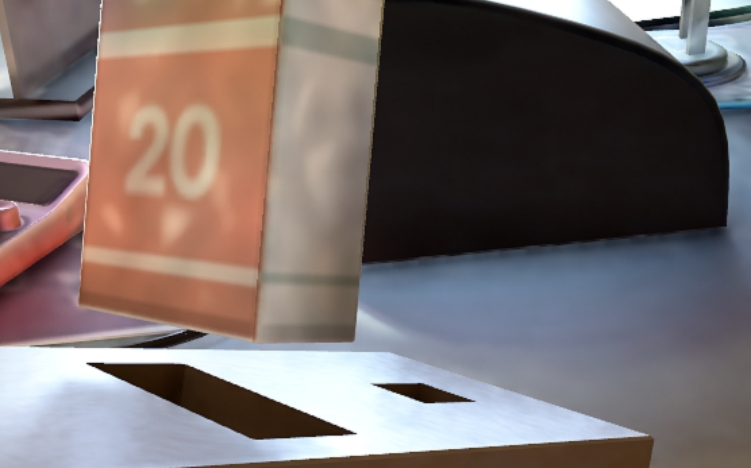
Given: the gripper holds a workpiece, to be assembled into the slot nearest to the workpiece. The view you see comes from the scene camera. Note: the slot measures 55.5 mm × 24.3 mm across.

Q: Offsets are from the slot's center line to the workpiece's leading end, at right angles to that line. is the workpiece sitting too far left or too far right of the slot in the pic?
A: too far left
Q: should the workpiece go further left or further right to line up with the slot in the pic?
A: further right
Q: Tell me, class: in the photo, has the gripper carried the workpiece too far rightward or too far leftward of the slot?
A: It has carried it too far leftward.
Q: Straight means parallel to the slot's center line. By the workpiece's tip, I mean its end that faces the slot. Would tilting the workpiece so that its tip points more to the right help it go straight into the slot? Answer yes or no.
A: no
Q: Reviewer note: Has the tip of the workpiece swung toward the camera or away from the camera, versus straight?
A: The tip has swung 3° toward the camera.
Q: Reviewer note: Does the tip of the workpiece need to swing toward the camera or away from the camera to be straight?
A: The tip needs to swing 3° away from the camera.
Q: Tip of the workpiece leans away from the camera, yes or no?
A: No
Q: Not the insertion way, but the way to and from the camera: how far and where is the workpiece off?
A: 2.5 mm too close to the camera
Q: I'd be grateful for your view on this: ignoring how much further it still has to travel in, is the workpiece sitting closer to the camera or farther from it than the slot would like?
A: closer
